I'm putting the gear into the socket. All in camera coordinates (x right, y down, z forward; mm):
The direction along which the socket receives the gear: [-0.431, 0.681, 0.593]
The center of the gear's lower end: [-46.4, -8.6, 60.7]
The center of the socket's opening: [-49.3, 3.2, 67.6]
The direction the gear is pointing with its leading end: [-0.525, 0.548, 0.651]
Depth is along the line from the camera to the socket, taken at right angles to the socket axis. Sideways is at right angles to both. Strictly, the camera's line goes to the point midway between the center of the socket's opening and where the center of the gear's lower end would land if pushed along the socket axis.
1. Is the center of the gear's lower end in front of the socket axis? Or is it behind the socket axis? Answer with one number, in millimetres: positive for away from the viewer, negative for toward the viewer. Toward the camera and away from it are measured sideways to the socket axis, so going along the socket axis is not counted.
4

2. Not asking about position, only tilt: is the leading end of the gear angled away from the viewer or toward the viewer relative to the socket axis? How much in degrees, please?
Away, 10°

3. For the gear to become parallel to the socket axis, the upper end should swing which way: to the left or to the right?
Left

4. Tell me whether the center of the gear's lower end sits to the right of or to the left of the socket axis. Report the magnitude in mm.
Left, 2 mm
